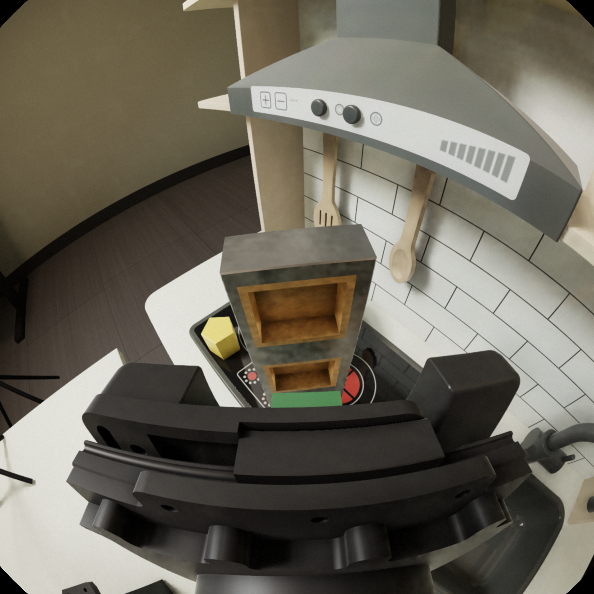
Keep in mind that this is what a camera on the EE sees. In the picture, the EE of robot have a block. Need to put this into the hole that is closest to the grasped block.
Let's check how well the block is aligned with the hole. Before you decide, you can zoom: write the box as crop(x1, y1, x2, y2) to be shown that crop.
crop(250, 310, 390, 450)
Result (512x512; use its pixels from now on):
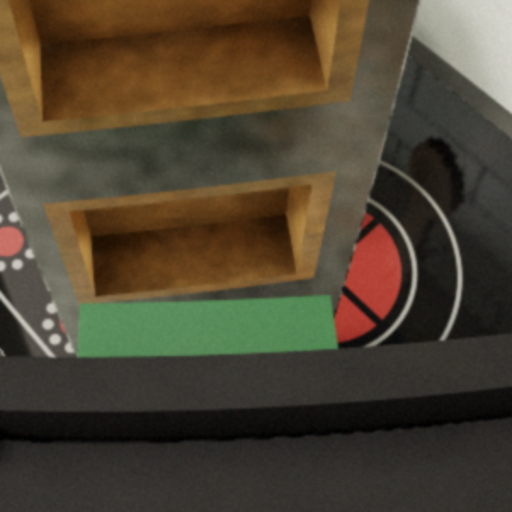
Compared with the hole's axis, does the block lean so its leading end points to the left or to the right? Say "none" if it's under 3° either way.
right
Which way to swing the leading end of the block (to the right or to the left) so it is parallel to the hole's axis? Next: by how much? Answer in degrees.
4° left
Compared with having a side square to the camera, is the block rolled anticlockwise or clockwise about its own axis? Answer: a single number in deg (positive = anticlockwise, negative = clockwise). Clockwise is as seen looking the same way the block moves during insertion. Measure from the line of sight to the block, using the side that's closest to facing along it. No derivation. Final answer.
-1
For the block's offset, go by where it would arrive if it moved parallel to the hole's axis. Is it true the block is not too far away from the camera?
Yes
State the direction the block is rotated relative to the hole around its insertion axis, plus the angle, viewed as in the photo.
clockwise, 2°
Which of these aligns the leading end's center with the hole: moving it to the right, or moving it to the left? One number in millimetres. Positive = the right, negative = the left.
0.5
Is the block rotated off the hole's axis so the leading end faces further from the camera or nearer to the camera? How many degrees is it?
14° further
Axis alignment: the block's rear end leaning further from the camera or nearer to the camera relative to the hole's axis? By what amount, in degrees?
14° nearer
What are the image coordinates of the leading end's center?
[205, 362]
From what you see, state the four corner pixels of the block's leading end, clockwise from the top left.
[79, 302], [330, 294], [310, 408], [99, 416]
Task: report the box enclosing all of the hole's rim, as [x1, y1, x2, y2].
[68, 184, 312, 296]
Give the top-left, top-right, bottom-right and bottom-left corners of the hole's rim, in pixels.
[68, 211], [312, 184], [296, 273], [94, 296]
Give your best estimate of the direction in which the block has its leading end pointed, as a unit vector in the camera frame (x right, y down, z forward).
[-0.02, -0.59, 0.81]
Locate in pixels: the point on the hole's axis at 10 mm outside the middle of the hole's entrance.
[200, 298]
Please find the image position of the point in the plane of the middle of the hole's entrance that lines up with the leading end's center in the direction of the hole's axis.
[190, 239]
